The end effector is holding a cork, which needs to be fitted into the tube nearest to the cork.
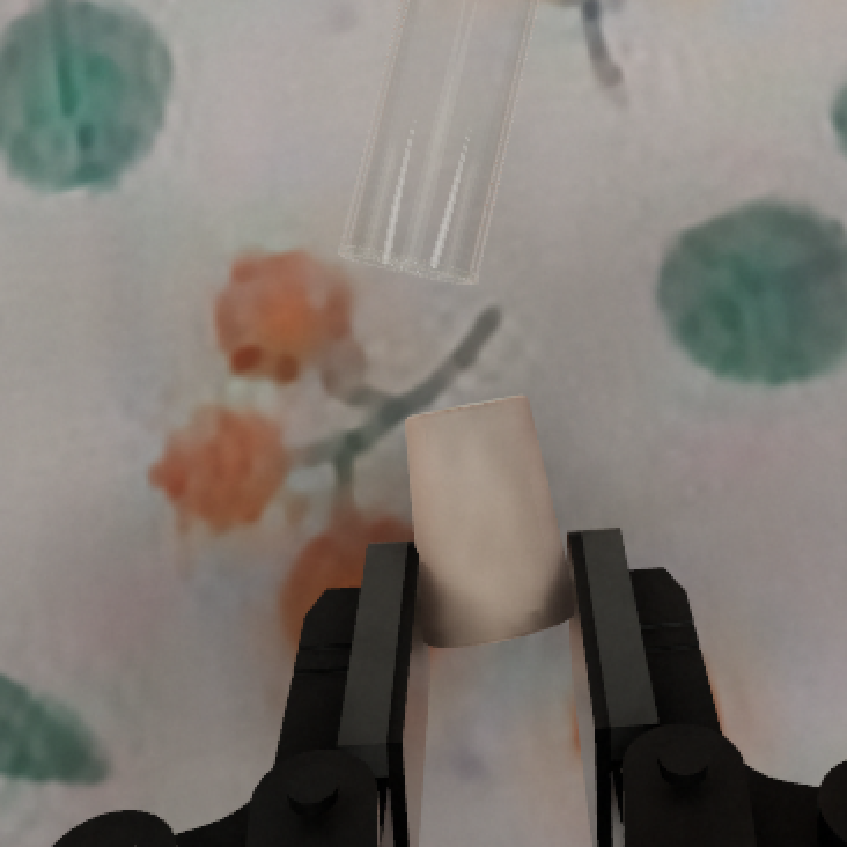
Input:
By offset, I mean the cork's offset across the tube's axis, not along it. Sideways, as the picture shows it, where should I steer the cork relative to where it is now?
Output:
Further left
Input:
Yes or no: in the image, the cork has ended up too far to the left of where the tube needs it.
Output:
No
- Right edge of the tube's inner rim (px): (468, 283)
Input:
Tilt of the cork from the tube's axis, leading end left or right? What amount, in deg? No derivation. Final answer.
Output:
Left, 22°
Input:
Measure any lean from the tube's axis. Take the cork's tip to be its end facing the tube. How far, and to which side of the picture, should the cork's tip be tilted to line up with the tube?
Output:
22° to the right
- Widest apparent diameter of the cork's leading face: 126 px
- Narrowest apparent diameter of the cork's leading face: 3 px
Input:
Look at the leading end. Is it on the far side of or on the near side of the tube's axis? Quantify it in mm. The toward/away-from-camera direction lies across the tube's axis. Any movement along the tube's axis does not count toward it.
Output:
Unclear from this view: somewhere between 15 mm to the near side and 7 mm to the far side. A closer look or another angle would help.
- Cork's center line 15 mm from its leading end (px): (485, 527)
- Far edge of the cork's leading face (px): (465, 404)
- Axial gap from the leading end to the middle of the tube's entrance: 16 mm
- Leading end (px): (466, 405)
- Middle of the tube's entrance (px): (407, 269)
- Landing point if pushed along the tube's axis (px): (493, 284)
